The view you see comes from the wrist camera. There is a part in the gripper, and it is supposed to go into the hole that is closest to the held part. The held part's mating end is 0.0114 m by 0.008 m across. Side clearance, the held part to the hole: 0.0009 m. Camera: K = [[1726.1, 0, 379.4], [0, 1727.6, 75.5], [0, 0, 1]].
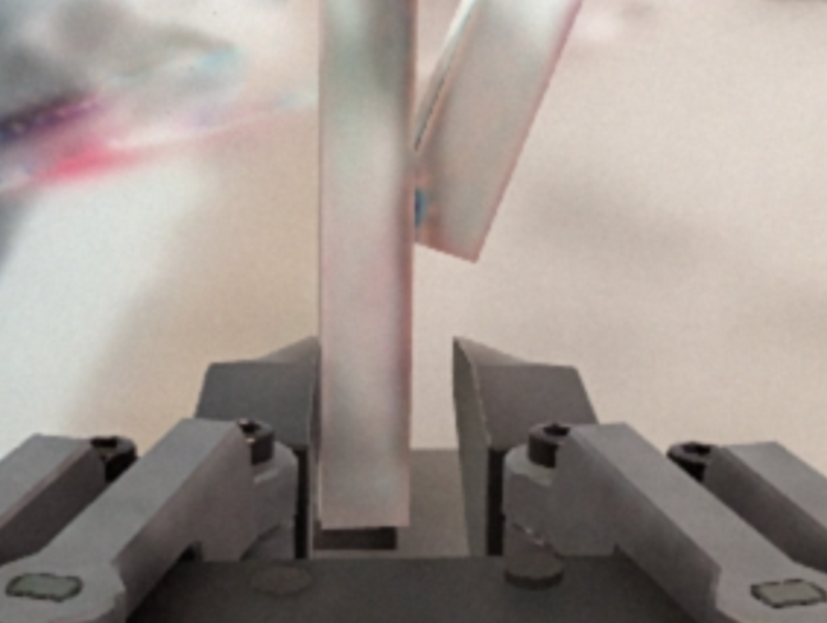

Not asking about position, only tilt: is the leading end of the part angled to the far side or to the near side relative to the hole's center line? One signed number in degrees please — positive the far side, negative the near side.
7
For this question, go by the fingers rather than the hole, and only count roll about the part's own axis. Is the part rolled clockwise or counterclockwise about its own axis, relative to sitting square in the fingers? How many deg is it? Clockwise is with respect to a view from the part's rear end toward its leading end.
counterclockwise, 5°
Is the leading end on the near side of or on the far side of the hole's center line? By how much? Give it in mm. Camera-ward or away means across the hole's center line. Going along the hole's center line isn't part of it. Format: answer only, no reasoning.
near side, 4.4 mm
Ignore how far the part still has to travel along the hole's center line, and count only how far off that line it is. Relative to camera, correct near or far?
Far
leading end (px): (362, 512)
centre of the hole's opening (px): (346, 535)
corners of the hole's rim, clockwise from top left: (296, 520), (395, 521), (398, 550), (294, 550)
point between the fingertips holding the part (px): (386, 355)
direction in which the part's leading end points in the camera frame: [0.01, 0.97, 0.25]
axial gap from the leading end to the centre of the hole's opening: 4.8 mm
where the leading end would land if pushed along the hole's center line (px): (362, 548)
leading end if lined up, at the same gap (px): (346, 499)
